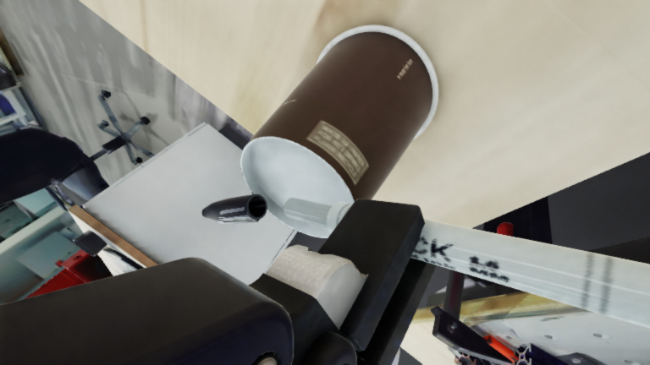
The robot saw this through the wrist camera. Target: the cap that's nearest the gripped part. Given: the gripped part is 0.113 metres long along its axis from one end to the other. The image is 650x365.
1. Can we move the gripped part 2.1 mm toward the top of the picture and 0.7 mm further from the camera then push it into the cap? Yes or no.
No. Tilt the gripped part's back end 12 degrees toward the top of the picture and 5 degrees further from the camera, pivoting on its leading end. Then make that move, and push it straight in.
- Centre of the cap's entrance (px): [257, 206]
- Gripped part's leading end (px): [292, 207]
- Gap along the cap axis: 25.5 mm
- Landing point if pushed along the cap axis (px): [256, 211]
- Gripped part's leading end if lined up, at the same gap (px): [293, 202]
